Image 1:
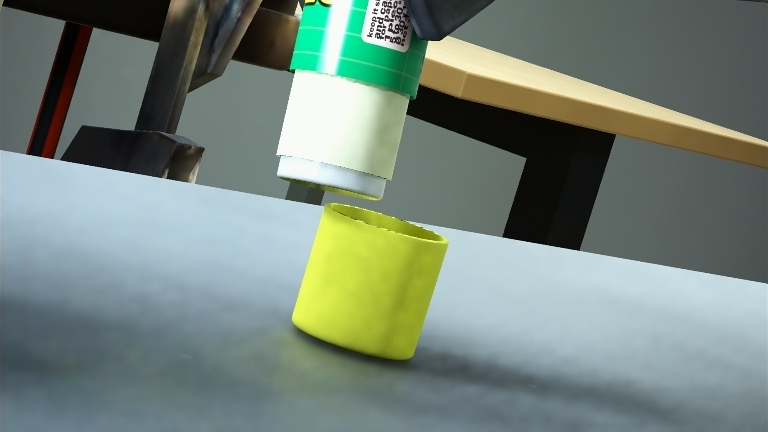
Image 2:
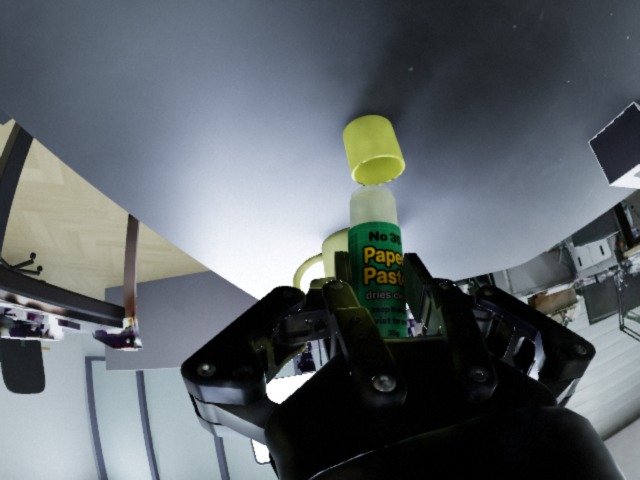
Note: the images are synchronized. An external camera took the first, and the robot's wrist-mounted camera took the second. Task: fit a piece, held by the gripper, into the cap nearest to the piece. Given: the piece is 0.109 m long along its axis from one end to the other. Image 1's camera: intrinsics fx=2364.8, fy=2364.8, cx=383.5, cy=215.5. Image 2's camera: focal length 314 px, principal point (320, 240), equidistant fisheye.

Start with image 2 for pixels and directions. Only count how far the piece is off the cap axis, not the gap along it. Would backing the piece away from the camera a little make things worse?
Yes
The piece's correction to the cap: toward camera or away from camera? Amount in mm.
Toward camera, 17.5 mm.
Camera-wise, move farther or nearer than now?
Nearer
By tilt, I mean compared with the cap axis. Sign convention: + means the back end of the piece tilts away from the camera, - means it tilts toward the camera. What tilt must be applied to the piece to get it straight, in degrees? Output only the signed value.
+5
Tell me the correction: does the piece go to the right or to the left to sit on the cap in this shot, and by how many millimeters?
To the right, 7.3 millimeters
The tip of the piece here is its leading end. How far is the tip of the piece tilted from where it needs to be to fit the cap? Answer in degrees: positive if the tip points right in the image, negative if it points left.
+8°
